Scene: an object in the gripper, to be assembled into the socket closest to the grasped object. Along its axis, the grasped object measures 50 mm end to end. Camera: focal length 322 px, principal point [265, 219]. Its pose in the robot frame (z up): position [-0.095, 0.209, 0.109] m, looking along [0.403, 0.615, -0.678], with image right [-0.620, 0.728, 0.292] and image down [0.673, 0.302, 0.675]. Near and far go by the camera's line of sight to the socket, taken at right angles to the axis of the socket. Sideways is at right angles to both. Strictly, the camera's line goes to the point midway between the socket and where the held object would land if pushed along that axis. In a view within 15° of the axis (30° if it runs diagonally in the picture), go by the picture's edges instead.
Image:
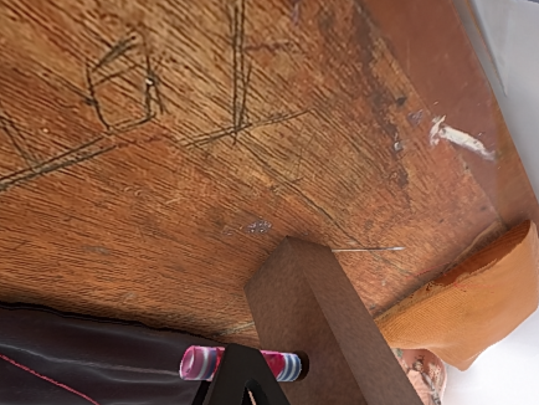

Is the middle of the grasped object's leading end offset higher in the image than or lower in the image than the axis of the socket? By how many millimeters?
0.6 mm lower
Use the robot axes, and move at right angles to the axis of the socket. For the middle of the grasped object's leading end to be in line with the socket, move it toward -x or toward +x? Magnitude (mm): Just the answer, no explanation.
0.4 mm -x
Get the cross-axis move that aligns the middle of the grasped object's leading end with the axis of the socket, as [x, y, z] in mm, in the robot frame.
[-0.4, 0.0, -0.5]
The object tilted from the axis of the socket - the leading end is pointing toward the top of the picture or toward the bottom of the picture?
Down
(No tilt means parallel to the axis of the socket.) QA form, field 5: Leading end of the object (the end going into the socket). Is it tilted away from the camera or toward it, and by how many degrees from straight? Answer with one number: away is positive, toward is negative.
-2°
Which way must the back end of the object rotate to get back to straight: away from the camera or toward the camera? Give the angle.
Toward the camera, 2°
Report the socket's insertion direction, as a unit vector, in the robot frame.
[-0.10, 0.99, 0.00]
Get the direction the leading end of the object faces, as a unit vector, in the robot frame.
[-0.10, 0.99, 0.07]
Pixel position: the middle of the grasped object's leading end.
[292, 367]
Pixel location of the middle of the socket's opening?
[297, 365]
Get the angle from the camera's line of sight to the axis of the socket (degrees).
47
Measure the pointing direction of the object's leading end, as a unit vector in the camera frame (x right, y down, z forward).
[0.81, 0.27, 0.52]
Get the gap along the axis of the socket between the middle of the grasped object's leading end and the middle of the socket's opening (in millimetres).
3.3
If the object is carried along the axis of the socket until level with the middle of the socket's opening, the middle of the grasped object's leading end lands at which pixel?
[297, 366]
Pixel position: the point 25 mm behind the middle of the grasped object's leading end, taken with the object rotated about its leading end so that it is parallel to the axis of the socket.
[245, 368]
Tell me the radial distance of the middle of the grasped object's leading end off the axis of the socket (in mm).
0.7
